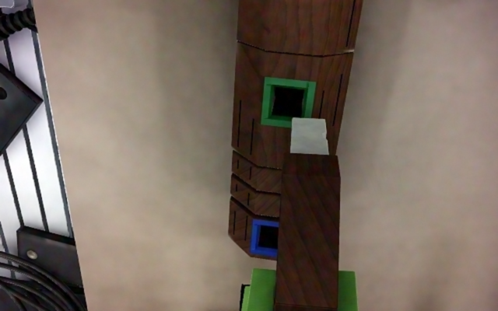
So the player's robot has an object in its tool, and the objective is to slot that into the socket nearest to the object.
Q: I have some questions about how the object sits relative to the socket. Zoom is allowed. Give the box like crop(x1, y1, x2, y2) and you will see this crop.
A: crop(220, 30, 390, 200)
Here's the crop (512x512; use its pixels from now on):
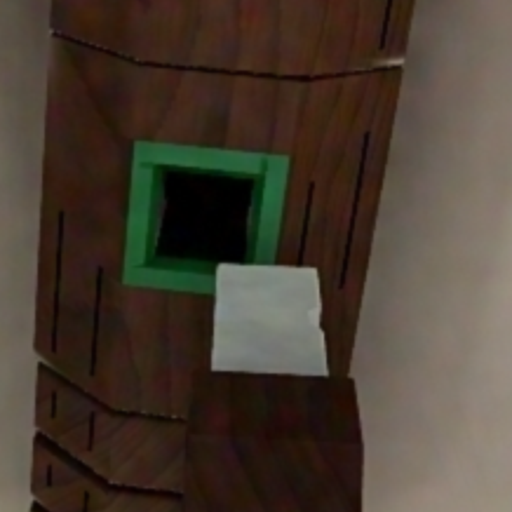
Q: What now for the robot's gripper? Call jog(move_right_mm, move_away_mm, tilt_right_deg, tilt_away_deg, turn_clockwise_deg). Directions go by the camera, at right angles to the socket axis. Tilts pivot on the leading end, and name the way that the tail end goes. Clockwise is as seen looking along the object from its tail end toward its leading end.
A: jog(-8.7, -3.2, -1, -5, 4)
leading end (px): (263,296)
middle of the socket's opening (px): (203,222)
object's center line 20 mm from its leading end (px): (265,377)
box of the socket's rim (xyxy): [147, 167, 261, 275]
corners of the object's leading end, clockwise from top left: (225,258), (307,262), (300,333), (221,329)
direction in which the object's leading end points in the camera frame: [0.11, -0.51, 0.85]
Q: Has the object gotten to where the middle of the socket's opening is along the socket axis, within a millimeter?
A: no
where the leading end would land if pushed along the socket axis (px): (264,248)
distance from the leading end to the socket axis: 9.2 mm
